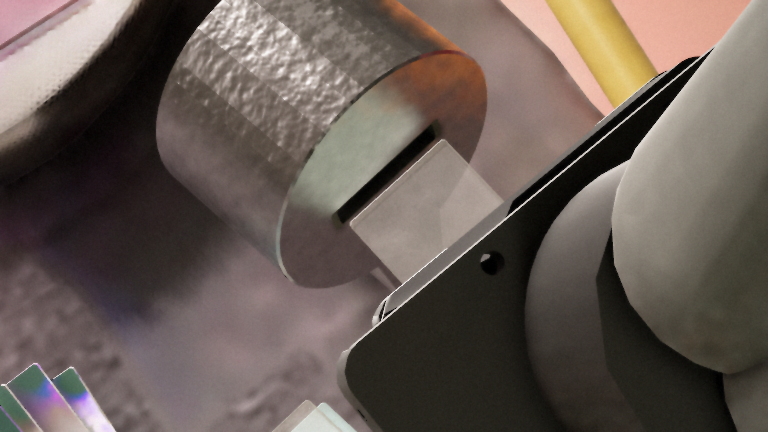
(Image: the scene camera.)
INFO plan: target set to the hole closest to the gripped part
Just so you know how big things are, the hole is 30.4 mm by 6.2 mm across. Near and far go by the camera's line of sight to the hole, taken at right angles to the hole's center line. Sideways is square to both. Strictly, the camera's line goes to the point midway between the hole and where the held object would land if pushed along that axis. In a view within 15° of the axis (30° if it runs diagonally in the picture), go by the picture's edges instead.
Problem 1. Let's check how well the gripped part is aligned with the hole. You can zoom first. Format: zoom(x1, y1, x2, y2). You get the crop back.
zoom(290, 80, 490, 280)
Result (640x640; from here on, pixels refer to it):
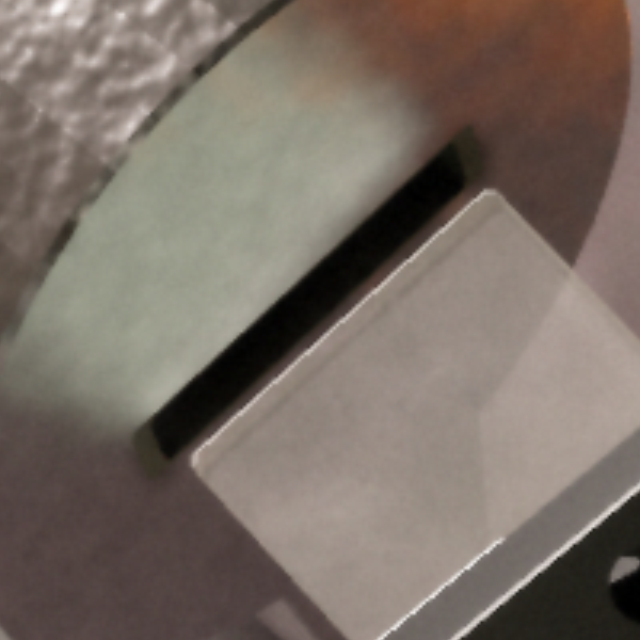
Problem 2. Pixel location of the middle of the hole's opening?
(310, 301)
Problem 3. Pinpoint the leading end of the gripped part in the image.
(343, 329)
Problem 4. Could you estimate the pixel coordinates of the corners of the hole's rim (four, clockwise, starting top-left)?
(148, 422), (454, 139), (467, 184), (166, 464)
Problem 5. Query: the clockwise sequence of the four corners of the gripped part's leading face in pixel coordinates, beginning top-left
(184, 459), (489, 182), (500, 202), (198, 475)
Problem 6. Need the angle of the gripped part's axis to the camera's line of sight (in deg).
72°
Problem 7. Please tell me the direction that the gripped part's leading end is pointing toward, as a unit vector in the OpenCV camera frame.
[-0.65, -0.70, 0.31]
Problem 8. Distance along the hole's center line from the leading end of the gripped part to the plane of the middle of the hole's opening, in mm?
3.7 mm
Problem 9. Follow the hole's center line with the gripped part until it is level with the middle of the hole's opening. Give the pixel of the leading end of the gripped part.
(308, 301)
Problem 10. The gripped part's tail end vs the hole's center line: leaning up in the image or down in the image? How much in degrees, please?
Down, 7°
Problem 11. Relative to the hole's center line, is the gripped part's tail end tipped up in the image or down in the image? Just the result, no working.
Down
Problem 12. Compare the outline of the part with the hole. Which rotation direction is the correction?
Clockwise
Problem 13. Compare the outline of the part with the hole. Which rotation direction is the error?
Counterclockwise
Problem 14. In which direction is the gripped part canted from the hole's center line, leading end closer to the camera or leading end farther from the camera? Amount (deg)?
Closer, 10°
